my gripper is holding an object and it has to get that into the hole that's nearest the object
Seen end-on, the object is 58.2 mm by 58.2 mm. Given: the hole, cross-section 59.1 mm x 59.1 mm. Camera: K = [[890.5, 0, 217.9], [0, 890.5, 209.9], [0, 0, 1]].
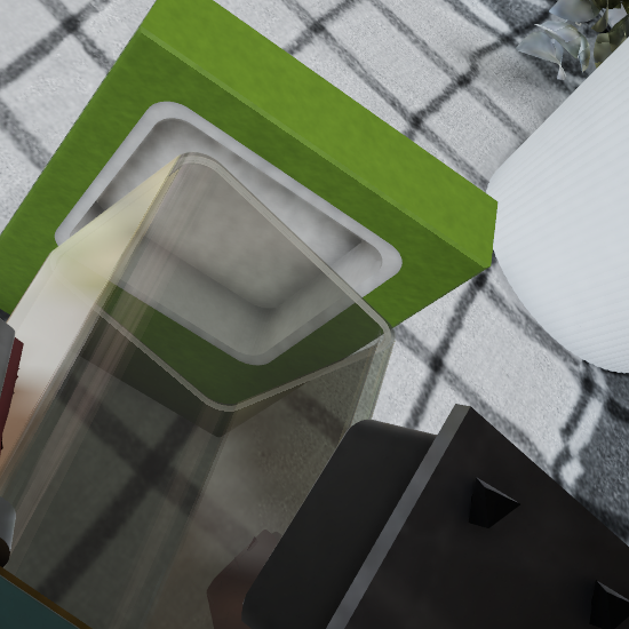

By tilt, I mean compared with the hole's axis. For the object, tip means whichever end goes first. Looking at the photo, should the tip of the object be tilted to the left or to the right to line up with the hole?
To the left.
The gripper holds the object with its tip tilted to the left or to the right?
The tip is tilted to the right.
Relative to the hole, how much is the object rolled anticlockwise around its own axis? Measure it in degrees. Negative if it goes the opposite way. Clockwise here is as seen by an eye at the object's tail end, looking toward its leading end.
-10
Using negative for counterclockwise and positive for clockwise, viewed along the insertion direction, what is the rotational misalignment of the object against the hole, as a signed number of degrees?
+10°
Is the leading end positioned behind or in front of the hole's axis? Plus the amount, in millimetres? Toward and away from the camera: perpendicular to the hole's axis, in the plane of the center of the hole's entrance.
in front, 11 mm
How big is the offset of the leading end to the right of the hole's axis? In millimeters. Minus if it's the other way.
3
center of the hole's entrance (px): (215, 250)
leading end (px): (212, 297)
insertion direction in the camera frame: [0.29, -0.68, 0.67]
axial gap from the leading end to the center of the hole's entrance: 21 mm
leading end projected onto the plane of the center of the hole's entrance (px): (239, 228)
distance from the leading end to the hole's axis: 11 mm
